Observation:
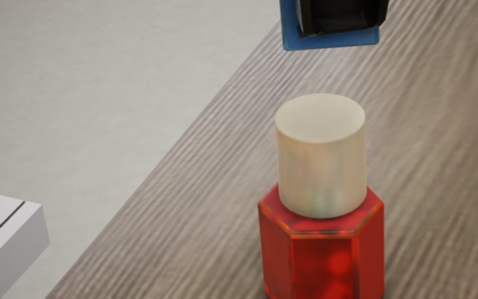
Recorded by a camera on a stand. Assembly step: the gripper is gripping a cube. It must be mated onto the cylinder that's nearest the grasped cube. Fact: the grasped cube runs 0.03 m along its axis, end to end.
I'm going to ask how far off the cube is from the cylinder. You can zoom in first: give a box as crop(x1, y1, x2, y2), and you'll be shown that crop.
crop(210, 0, 410, 200)
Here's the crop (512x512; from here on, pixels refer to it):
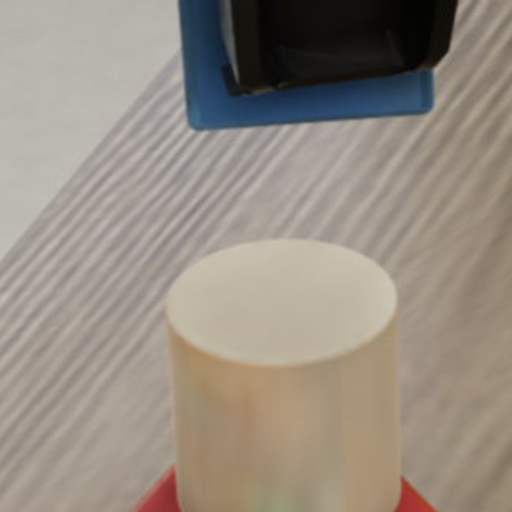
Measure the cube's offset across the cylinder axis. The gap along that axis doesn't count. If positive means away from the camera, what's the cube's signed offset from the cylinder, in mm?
+2.9 mm
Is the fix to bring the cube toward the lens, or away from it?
Toward the lens, 2.9 mm.
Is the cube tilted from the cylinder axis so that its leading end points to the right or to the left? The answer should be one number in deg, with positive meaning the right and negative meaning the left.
+1
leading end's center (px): (304, 65)
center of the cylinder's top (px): (280, 297)
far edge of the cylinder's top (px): (279, 236)
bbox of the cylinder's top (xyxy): [165, 236, 398, 362]
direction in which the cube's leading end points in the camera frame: [0.09, 0.82, 0.56]
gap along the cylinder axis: 30.5 mm
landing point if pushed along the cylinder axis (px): (312, 283)
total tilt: 1°
